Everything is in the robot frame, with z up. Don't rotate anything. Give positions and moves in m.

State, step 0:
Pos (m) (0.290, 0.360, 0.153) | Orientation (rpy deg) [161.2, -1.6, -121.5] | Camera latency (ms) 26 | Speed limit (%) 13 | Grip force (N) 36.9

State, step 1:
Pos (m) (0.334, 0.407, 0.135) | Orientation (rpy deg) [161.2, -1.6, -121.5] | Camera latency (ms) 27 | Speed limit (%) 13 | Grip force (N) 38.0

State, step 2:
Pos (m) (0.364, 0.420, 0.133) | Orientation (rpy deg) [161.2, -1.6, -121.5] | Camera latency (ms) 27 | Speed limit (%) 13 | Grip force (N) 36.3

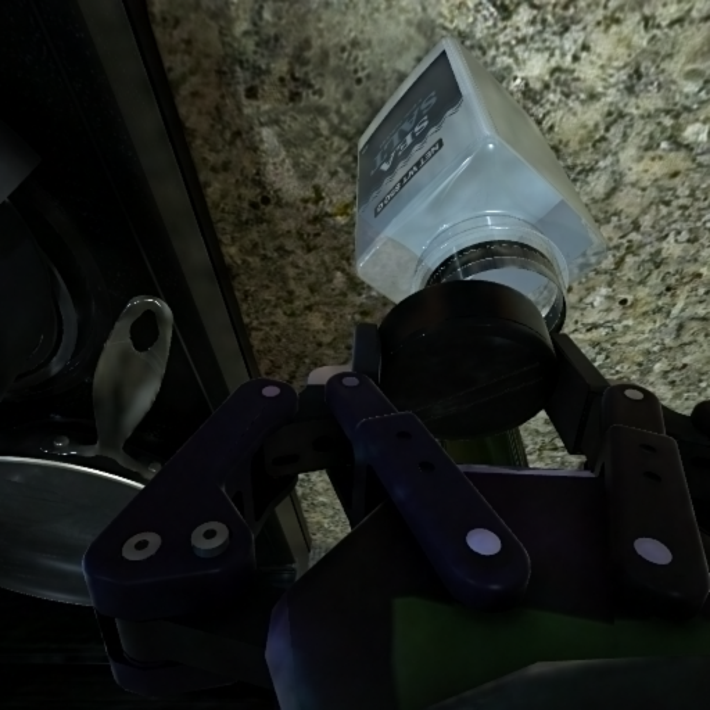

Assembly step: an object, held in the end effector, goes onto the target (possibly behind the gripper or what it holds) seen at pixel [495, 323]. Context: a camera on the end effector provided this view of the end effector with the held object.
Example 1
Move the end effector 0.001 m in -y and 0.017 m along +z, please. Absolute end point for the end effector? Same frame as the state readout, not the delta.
(0.364, 0.419, 0.150)
